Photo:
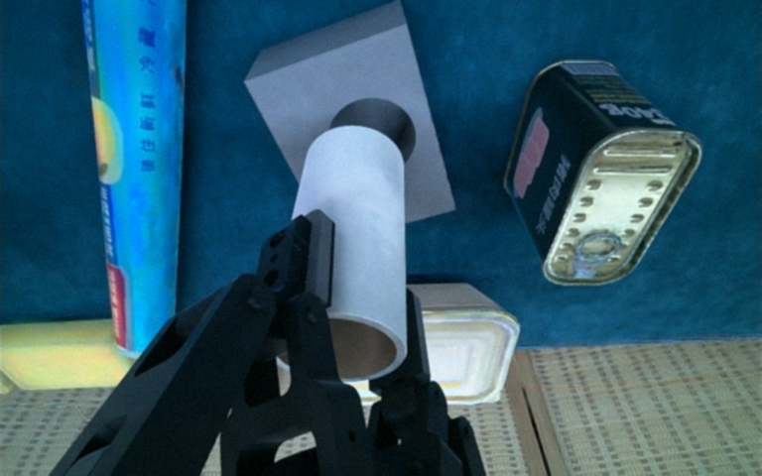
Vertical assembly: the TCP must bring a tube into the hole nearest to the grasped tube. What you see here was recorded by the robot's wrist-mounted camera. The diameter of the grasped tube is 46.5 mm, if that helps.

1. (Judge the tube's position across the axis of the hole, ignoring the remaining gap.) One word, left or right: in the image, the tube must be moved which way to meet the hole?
right
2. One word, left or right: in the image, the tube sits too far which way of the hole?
left
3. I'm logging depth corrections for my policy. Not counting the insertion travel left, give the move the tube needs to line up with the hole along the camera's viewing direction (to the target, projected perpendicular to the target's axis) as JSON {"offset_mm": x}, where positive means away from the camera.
{"offset_mm": 2.8}
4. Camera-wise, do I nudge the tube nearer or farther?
farther
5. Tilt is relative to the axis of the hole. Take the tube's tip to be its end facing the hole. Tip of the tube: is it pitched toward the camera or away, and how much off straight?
Toward, 7°
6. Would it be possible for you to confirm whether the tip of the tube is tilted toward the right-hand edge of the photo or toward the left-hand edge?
It is tilted toward the right-hand edge.
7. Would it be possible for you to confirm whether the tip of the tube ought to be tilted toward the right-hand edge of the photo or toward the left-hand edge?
It ought to be tilted toward the left-hand edge.
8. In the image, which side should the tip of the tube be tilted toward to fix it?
Left
